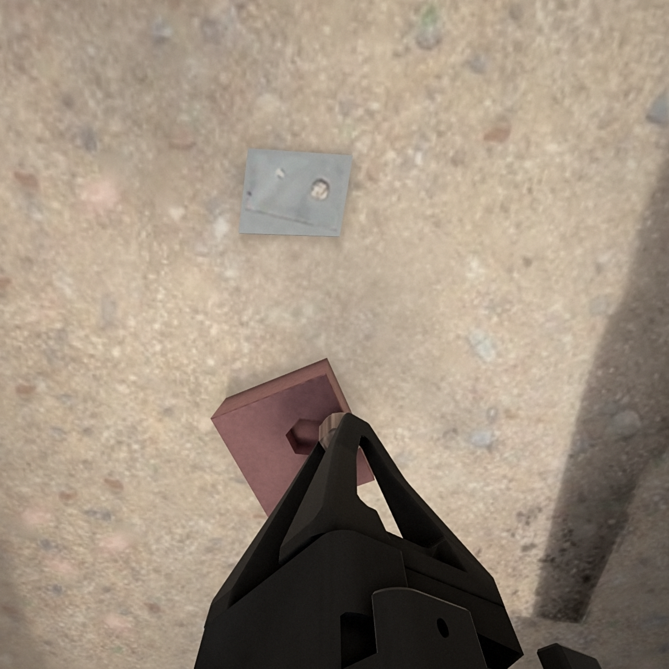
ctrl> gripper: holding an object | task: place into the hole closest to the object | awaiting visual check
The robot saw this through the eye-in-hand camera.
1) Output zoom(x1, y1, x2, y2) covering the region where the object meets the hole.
zoom(250, 310, 460, 520)
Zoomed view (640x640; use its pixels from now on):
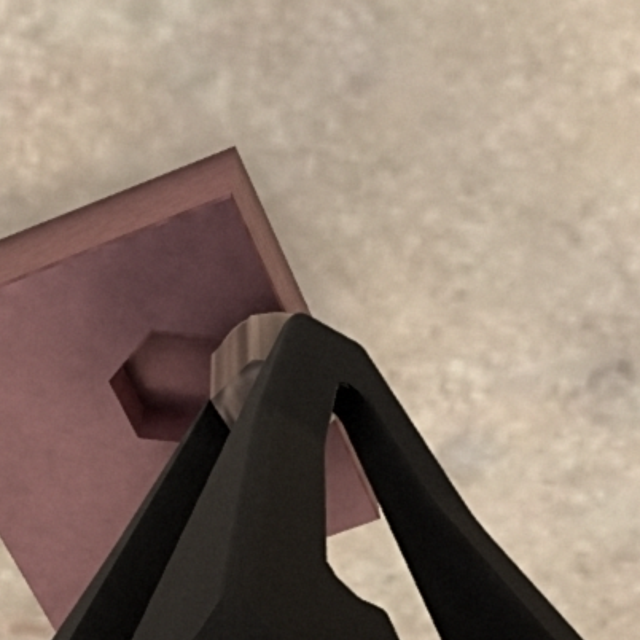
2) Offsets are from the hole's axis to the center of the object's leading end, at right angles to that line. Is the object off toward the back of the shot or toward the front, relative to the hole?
Toward the front
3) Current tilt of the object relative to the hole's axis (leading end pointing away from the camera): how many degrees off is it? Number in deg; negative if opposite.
-15
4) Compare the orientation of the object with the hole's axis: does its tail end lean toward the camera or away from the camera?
Away
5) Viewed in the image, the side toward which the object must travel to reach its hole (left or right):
Left
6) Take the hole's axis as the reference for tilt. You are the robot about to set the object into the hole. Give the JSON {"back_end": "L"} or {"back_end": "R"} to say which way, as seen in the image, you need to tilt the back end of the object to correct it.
{"back_end": "L"}
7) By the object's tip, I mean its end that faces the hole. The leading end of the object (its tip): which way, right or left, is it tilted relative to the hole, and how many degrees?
Left, 3°
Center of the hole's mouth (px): (180, 388)
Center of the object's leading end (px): (275, 352)
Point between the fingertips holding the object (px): (284, 373)
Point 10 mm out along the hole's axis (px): (175, 421)
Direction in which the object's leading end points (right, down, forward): [-0.03, -0.50, 0.87]
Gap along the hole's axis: 12.8 mm
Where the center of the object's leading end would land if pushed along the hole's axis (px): (274, 314)
